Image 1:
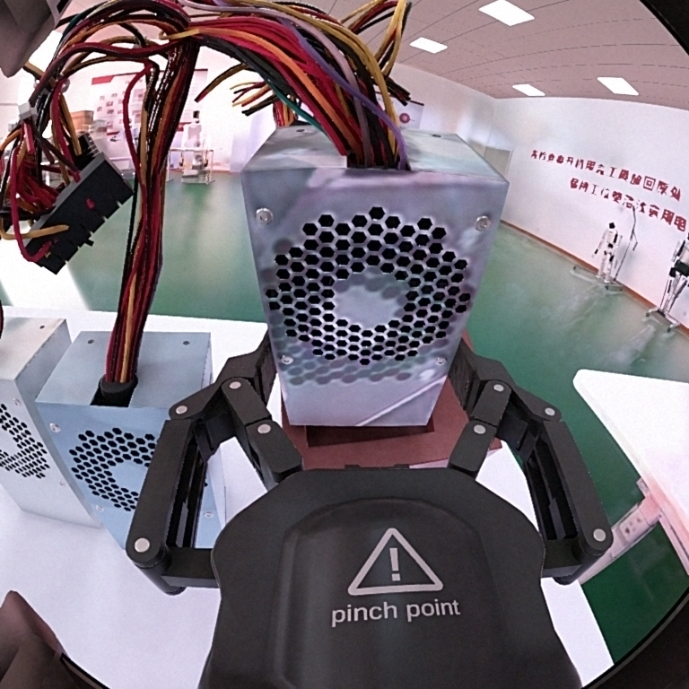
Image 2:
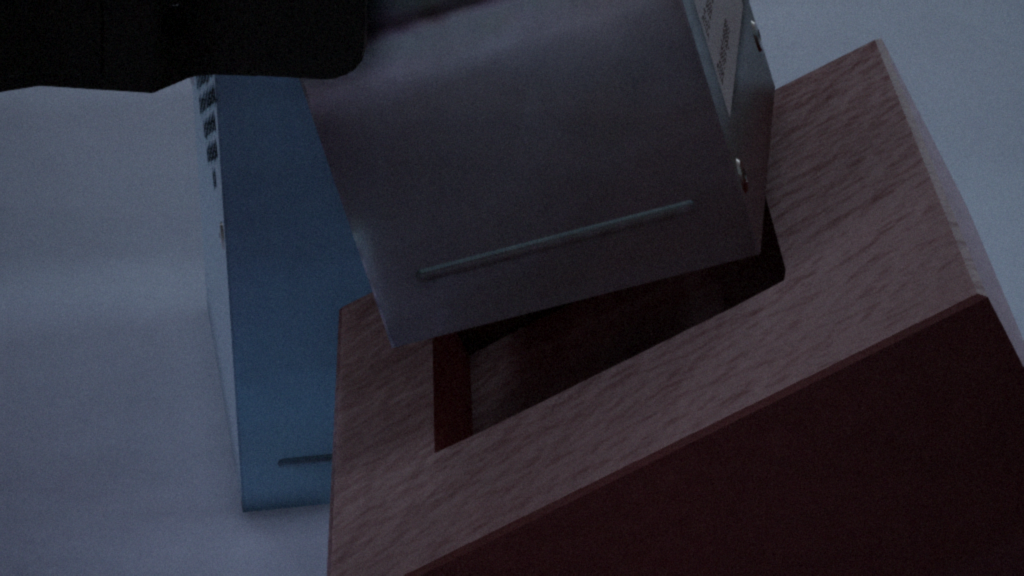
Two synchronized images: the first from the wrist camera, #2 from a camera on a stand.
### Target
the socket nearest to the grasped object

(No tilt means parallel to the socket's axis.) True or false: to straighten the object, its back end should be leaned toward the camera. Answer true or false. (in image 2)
false

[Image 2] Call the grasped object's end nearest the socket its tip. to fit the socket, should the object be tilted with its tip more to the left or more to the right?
right

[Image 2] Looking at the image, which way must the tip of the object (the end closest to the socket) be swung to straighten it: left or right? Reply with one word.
right

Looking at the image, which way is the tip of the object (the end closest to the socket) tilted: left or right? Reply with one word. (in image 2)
left

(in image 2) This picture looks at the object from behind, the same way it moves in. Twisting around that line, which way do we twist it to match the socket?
Counterclockwise.

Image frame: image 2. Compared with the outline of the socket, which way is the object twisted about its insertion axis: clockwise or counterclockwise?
It's twisted clockwise.

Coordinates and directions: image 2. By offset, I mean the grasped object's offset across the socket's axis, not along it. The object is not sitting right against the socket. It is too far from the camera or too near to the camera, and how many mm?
Too far from the camera, by 4.7 mm.

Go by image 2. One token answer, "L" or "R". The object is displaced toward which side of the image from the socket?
R

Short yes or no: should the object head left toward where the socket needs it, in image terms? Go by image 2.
Yes
